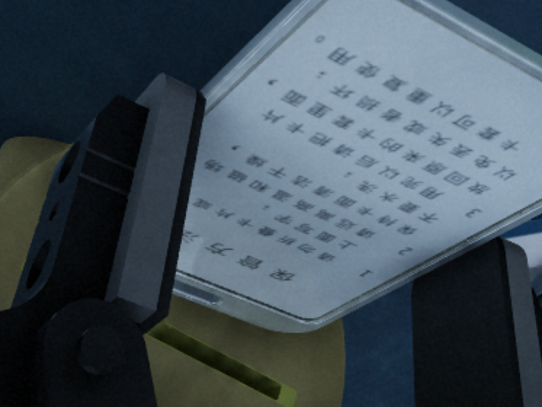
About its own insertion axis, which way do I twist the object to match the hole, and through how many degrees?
Clockwise, through 8 degrees.
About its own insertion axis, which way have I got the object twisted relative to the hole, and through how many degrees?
Counterclockwise, through 8 degrees.
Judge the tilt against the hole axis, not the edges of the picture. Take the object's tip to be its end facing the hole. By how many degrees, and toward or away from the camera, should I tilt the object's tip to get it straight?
7 degrees, away from the camera.
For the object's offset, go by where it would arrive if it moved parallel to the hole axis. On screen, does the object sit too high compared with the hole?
Yes
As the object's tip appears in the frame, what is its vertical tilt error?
Tip tilted down
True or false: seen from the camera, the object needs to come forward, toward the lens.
True
